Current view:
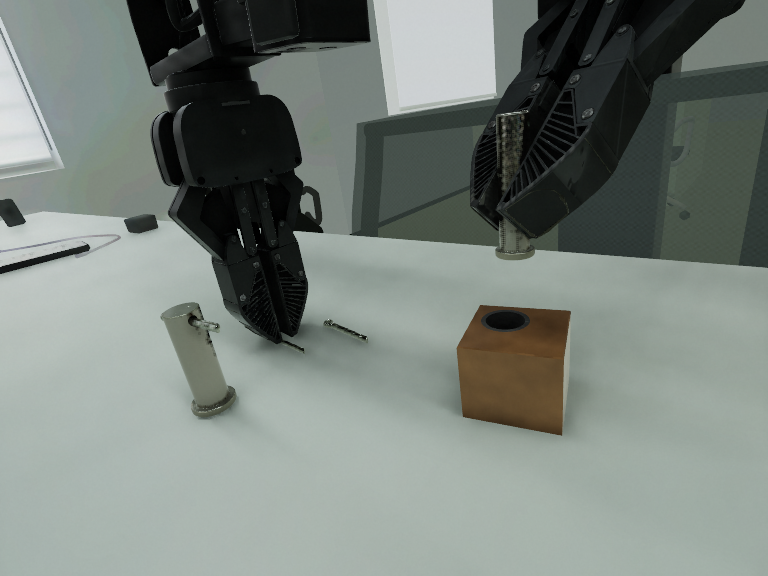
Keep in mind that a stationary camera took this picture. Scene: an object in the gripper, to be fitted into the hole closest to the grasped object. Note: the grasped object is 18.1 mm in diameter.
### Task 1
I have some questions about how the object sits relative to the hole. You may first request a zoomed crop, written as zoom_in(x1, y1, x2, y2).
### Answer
zoom_in(360, 80, 660, 380)
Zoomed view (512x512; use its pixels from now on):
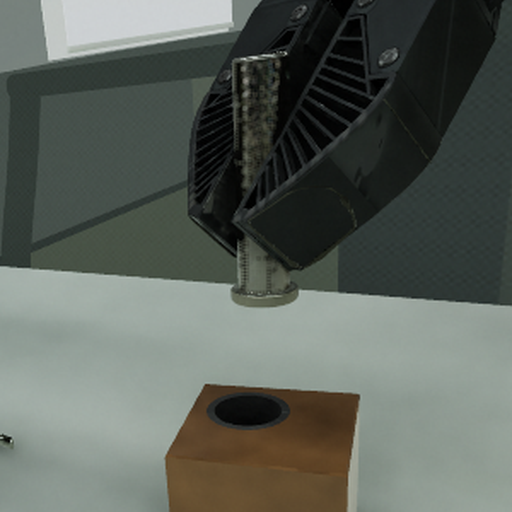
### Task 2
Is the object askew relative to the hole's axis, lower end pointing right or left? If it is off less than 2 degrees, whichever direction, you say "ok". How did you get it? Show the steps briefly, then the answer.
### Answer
Lower end at [264, 299]
50 mm back along its center line: [261, 112]
If it were straight, that would be at [259, 113]
The difference has a component of 2.0 px right
At about 4.14 px/mm, that's 2.0 / 4.14 = 0.5 mm
Its tail end leans asin(0.5 / 50) = 1° that way, so its lower end points left
=> ok
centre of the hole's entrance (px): [247, 410]
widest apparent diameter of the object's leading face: 68 px
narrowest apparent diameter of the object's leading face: 19 px
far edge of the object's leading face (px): [263, 289]
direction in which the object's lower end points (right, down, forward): [0.13, 0.93, 0.35]
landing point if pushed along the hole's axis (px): [267, 409]
